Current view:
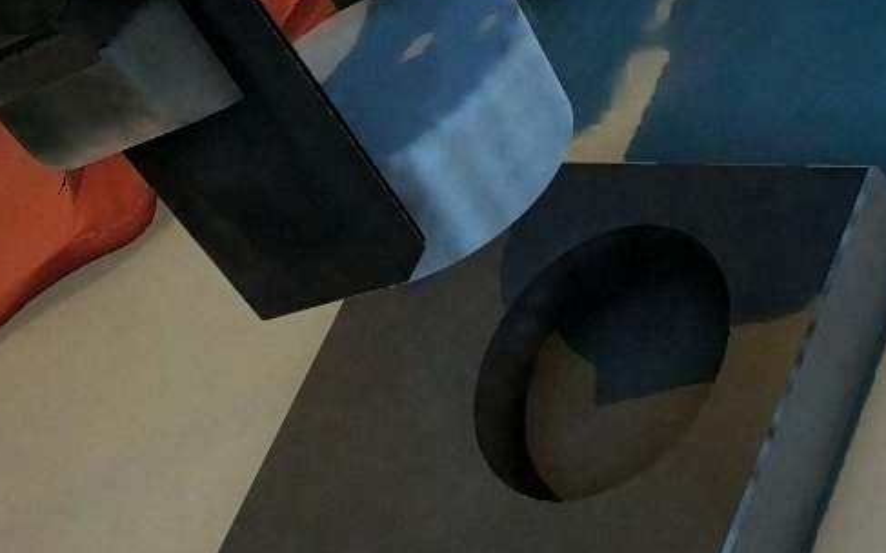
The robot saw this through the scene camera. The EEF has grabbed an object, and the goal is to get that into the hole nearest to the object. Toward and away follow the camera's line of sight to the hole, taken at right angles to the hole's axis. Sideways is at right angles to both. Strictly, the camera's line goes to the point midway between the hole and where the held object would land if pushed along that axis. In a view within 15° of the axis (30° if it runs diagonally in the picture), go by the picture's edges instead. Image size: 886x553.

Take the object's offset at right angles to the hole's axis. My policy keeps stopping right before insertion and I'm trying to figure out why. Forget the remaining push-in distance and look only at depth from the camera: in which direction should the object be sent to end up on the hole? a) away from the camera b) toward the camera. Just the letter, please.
b
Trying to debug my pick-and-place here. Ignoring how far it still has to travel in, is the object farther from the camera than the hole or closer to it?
Farther
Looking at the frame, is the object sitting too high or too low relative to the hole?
Too high
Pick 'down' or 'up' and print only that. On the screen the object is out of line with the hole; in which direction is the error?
up
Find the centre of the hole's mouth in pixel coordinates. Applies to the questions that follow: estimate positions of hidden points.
(595, 357)
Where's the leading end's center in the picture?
(426, 175)
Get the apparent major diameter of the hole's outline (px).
310
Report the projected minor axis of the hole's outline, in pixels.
213
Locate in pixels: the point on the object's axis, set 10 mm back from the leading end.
(386, 112)
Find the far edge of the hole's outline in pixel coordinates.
(520, 293)
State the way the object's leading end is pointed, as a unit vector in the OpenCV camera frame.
[0.40, 0.67, 0.63]
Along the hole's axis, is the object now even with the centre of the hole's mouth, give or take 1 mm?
No
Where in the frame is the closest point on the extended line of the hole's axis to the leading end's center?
(446, 237)
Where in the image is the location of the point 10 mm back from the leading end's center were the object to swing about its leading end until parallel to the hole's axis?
(371, 128)
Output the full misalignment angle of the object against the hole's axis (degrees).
15.2
